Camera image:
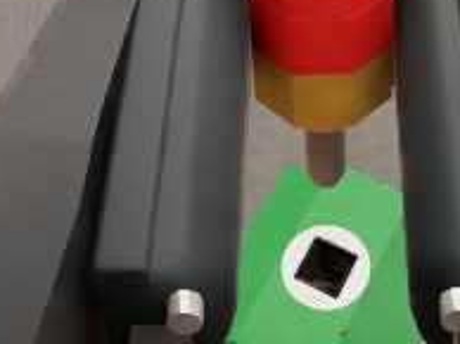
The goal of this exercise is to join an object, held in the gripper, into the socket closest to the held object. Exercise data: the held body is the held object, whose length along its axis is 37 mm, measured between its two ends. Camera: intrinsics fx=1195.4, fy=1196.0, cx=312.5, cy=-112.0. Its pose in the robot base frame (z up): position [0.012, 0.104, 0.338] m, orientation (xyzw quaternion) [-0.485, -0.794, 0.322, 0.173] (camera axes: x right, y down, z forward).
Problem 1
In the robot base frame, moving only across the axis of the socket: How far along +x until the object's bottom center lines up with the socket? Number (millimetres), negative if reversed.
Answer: -1.9

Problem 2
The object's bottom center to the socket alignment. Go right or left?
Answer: left

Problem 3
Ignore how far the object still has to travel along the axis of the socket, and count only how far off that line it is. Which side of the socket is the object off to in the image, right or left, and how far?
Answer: Right, 0.8 mm

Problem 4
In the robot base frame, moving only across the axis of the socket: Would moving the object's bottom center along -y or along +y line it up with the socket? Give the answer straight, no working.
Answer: -y

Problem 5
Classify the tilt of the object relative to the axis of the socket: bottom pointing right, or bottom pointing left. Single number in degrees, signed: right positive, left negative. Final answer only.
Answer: -1

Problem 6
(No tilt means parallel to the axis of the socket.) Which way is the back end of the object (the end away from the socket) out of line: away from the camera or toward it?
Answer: Away from the camera

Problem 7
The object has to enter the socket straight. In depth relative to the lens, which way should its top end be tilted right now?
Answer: Toward the lens

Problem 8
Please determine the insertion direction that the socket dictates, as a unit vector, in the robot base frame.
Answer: [0.00, 0.00, -1.00]

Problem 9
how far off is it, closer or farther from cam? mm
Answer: closer, 2.6 mm

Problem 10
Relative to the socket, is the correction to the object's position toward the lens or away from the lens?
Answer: Away from the lens

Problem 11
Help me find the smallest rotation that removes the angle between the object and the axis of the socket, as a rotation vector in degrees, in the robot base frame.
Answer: [-6, 12, 0]

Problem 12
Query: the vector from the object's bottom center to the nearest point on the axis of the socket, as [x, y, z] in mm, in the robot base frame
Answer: [-1.9, -2.0, 0.0]
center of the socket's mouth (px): [326, 266]
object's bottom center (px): [326, 179]
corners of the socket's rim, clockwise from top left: [316, 237], [356, 256], [335, 296], [295, 276]
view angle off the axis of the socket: 25°
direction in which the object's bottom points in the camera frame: [0.03, 0.83, 0.55]
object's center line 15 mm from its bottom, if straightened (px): [322, 115]
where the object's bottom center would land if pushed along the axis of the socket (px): [332, 283]
